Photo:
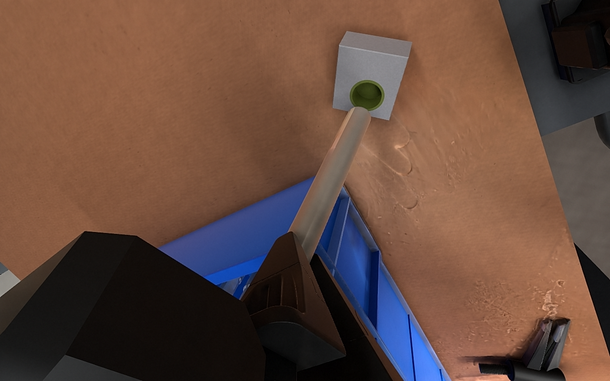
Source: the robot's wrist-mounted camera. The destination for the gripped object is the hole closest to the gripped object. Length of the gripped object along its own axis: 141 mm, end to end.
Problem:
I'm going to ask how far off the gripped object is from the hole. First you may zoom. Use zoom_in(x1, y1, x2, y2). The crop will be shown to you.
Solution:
zoom_in(320, 80, 440, 200)
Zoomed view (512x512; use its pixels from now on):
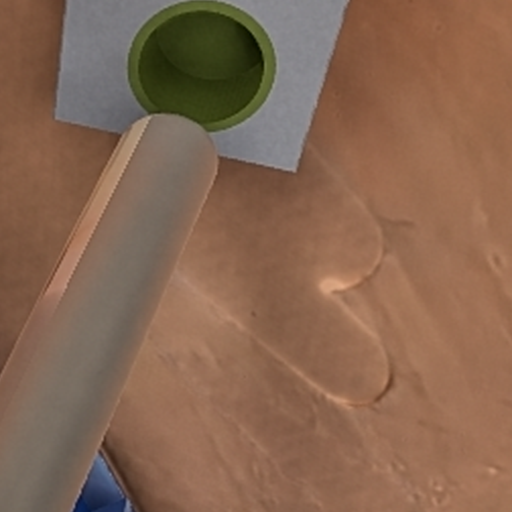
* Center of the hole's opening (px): (199, 69)

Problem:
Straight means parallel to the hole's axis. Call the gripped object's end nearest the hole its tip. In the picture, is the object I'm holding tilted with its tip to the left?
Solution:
No

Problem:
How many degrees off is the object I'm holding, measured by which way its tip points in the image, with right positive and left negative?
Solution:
4°
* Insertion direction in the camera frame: [0.32, -0.75, 0.58]
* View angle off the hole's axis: 34°
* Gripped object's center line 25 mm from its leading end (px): (126, 245)

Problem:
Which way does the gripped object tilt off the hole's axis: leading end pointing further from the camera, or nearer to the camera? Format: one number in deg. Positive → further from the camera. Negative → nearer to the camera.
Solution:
-5
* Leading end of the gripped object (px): (170, 150)
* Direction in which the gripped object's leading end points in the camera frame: [0.39, -0.77, 0.50]
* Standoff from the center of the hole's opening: 23.4 mm

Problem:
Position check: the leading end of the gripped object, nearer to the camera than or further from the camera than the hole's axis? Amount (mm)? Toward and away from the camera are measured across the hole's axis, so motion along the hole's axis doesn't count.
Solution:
Further, 1.7 mm

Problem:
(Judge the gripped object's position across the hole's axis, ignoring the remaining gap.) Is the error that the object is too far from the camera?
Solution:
Yes
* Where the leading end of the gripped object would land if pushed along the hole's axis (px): (196, 77)
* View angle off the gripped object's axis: 42°
